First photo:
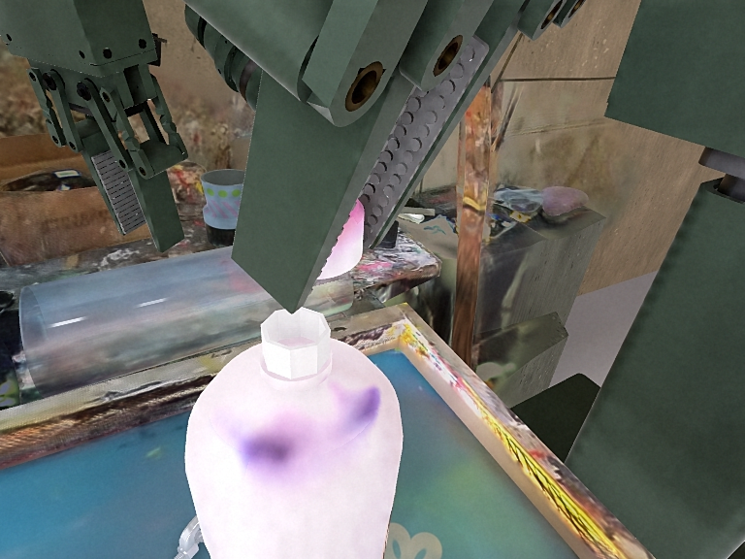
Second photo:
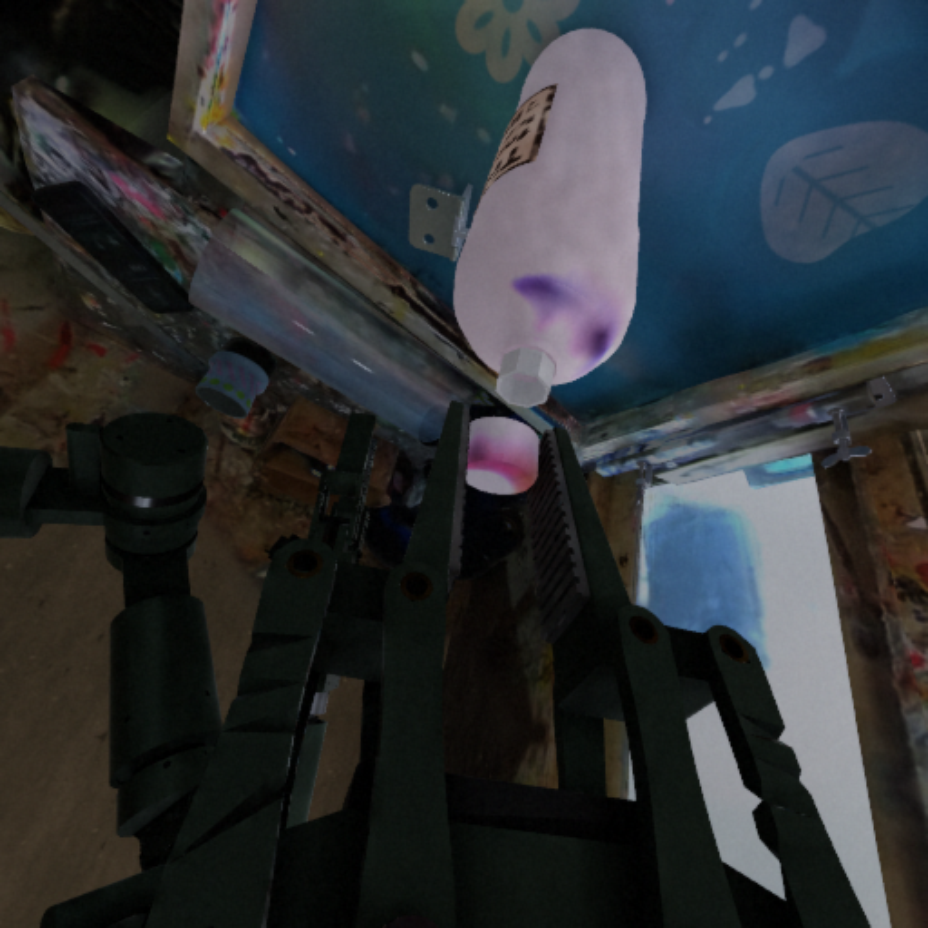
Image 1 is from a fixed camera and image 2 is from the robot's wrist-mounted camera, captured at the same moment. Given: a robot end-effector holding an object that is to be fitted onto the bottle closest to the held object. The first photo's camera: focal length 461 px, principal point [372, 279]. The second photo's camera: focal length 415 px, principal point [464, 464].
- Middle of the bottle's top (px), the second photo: [522, 390]
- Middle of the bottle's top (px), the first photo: [295, 327]
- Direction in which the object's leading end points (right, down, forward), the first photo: [-0.05, 0.78, 0.63]
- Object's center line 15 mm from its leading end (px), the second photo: [496, 476]
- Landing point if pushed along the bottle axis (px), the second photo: [515, 379]
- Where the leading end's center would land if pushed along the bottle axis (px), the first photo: [315, 325]

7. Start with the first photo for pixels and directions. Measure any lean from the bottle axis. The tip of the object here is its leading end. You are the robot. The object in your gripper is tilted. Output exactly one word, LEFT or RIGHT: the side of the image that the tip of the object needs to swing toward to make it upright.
LEFT

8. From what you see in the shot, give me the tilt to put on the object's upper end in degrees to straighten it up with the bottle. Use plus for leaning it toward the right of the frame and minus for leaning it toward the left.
2°
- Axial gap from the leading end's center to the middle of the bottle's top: 28.2 mm
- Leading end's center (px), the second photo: [500, 439]
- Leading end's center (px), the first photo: [315, 251]

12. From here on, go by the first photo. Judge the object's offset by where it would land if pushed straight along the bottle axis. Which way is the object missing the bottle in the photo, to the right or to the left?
It's missing it to the right.

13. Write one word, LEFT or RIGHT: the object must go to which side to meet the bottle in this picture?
LEFT
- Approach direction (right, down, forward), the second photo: [0.24, -0.85, 0.46]
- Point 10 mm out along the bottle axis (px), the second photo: [517, 409]
